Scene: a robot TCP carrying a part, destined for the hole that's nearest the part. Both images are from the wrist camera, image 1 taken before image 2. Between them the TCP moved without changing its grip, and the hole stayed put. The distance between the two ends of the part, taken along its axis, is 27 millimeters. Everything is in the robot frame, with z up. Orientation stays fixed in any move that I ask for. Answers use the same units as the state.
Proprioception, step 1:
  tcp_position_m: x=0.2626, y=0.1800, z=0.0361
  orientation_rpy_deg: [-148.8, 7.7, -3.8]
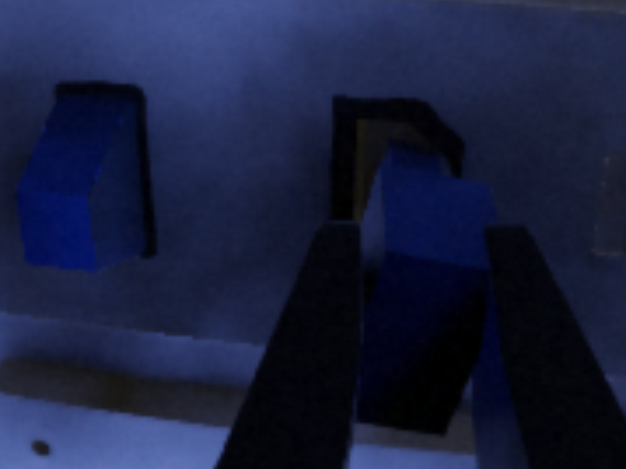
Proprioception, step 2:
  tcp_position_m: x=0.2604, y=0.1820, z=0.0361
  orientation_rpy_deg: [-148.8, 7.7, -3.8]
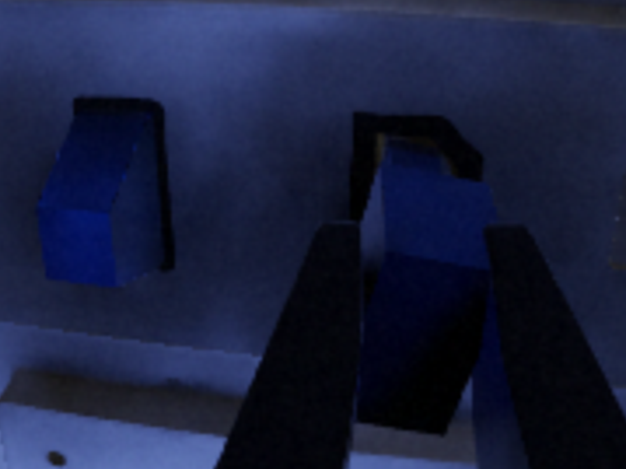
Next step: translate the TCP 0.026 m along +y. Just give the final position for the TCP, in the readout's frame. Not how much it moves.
x=0.2604, y=0.2080, z=0.0361
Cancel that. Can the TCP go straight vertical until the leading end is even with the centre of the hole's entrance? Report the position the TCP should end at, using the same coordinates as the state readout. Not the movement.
x=0.2604, y=0.1820, z=0.0334
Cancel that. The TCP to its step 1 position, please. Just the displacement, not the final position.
x=0.0022, y=-0.0020, z=0.0000
